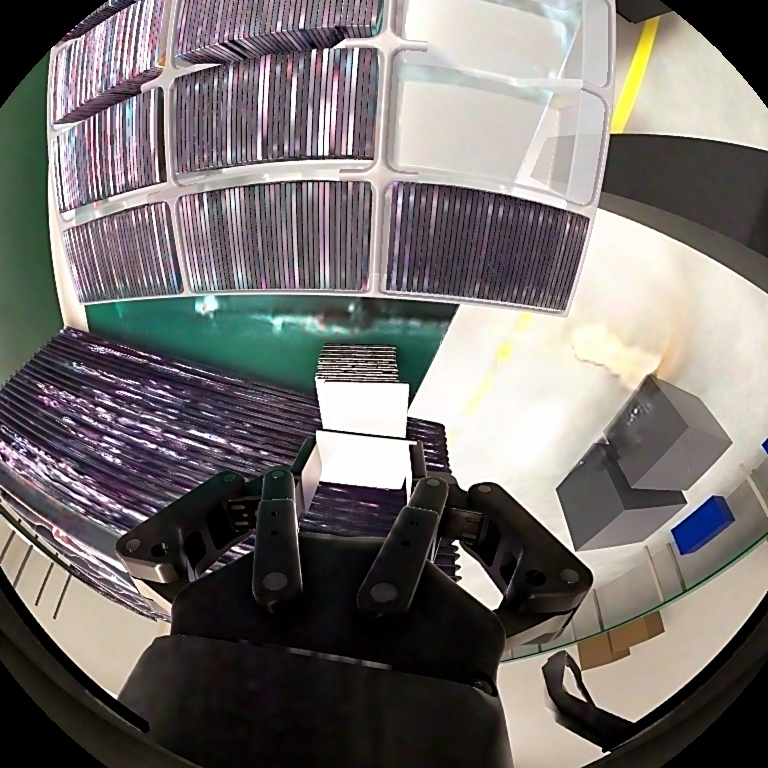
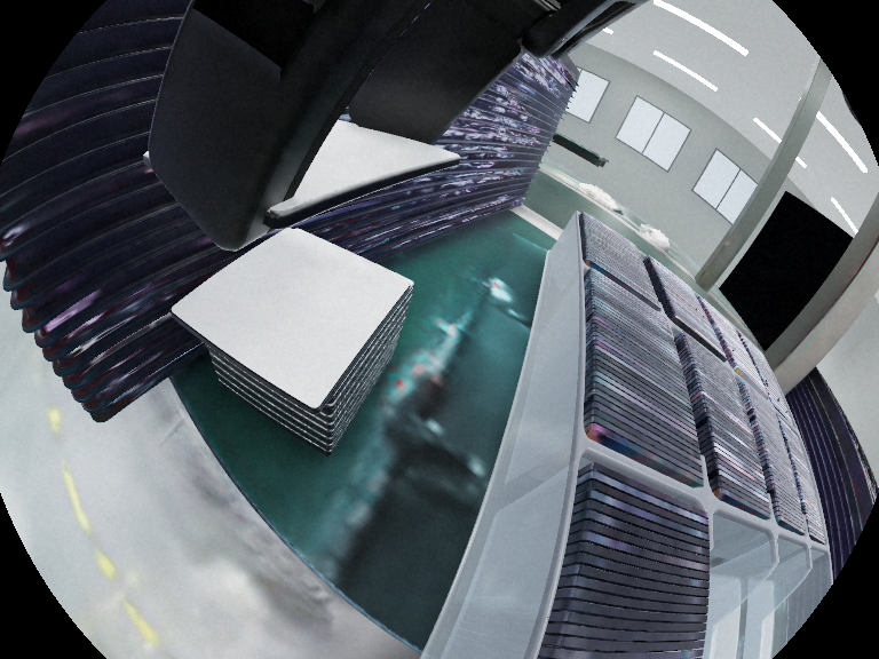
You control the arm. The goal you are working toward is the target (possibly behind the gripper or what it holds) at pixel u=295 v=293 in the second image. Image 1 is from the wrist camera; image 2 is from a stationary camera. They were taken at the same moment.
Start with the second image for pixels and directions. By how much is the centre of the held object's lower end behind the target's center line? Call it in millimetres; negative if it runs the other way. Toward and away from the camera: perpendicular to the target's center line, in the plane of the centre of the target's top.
0.4
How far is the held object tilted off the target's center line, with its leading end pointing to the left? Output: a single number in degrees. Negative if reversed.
-3
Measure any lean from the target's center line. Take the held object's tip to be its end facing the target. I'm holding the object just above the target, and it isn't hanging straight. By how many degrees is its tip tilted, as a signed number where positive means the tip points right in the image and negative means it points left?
3°
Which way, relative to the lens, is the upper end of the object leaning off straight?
Away from the lens
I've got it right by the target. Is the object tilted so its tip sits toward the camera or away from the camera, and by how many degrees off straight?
Tip toward the camera, 2°
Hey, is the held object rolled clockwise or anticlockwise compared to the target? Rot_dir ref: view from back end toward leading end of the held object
clockwise
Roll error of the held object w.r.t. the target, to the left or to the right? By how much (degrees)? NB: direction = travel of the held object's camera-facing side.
left, 8°
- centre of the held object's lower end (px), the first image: (363, 460)
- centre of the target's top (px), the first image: (367, 412)
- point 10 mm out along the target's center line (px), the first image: (365, 424)
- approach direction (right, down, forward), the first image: [0.03, -0.61, 0.79]
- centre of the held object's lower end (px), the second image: (302, 151)
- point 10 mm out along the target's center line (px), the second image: (296, 259)
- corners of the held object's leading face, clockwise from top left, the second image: (142, 164), (312, 122), (460, 165), (278, 234)
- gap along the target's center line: 35.2 mm
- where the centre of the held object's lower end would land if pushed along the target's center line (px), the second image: (291, 292)
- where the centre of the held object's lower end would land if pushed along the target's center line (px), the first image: (367, 414)
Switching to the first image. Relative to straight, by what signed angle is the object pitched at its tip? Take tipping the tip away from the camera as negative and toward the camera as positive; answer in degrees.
+4°
